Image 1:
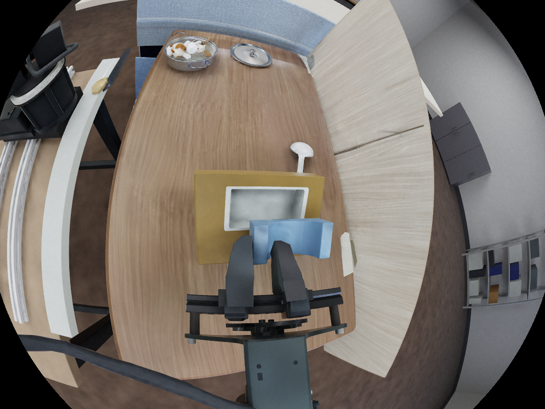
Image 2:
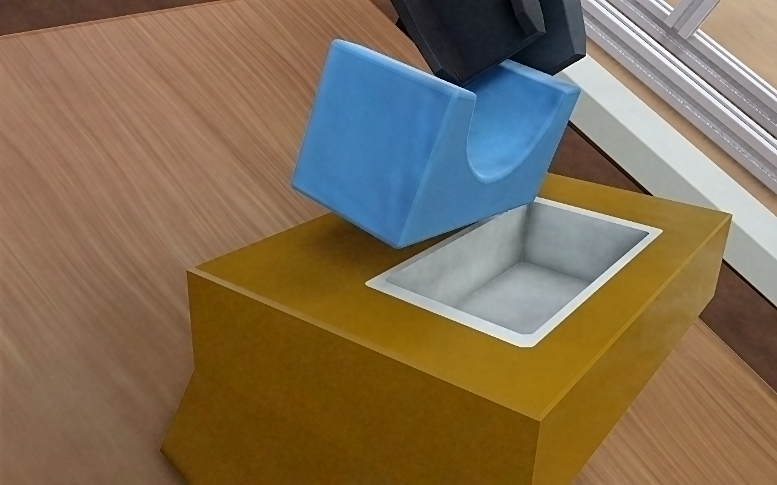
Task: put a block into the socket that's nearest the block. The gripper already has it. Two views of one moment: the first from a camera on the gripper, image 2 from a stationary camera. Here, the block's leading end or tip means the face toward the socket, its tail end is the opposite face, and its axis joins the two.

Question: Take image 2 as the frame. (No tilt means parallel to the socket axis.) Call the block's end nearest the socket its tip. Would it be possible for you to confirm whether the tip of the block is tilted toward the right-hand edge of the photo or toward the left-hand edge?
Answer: It is tilted toward the left-hand edge.
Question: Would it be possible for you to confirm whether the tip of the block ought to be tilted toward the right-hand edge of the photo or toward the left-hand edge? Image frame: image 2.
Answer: It ought to be tilted toward the right-hand edge.
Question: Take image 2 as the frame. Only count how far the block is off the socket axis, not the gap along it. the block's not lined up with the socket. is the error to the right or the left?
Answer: to the left
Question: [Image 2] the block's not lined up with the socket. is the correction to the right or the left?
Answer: to the right
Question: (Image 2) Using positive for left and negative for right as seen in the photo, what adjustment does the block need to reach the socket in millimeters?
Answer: -24.6 mm
